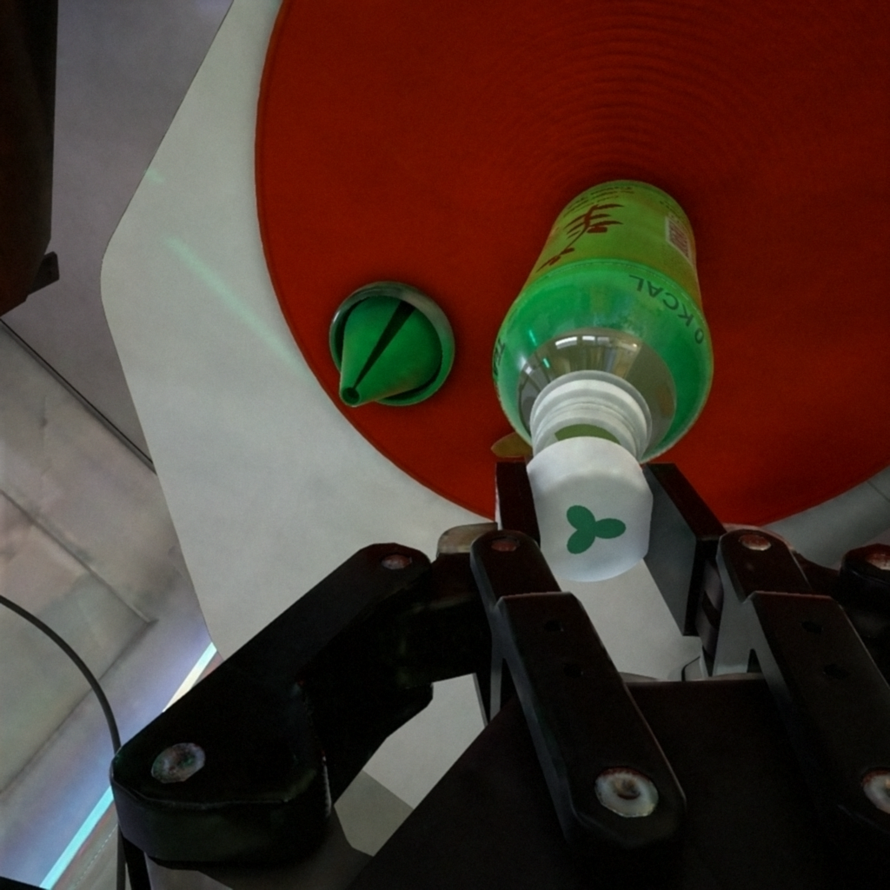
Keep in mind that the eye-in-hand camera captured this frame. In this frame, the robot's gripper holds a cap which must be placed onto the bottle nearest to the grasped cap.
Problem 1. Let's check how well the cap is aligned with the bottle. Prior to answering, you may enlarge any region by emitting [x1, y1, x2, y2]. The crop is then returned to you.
[460, 350, 690, 580]
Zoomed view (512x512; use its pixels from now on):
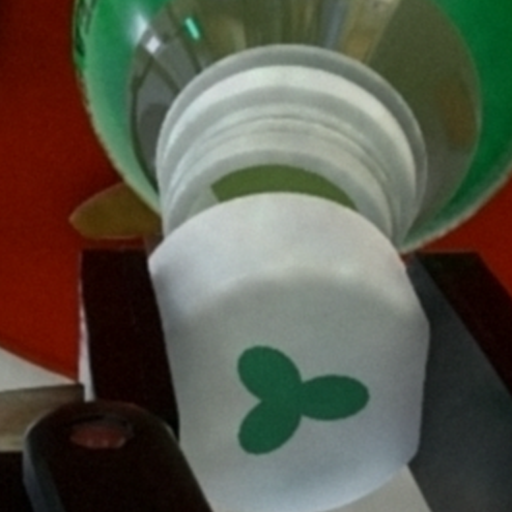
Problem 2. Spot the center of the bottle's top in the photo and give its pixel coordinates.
[275, 247]
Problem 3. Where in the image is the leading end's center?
[268, 315]
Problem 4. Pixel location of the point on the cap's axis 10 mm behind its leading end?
[282, 365]
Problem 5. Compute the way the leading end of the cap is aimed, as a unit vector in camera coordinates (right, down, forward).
[0.01, -0.45, 0.89]
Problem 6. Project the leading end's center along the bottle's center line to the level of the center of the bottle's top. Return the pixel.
[277, 260]
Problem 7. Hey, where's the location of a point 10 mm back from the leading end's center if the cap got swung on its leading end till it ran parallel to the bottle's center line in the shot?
[259, 368]
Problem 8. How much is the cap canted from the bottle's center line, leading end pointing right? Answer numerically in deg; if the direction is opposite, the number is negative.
-13
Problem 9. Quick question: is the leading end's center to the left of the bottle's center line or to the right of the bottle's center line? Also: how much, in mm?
0.4 mm right
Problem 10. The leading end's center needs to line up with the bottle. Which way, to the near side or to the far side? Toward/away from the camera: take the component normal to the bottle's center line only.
Near side
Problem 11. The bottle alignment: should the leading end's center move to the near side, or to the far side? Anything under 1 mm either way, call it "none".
Near side
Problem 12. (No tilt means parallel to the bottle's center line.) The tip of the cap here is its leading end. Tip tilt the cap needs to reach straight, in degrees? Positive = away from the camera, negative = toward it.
-4°
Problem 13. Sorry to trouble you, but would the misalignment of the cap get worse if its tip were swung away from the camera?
Yes
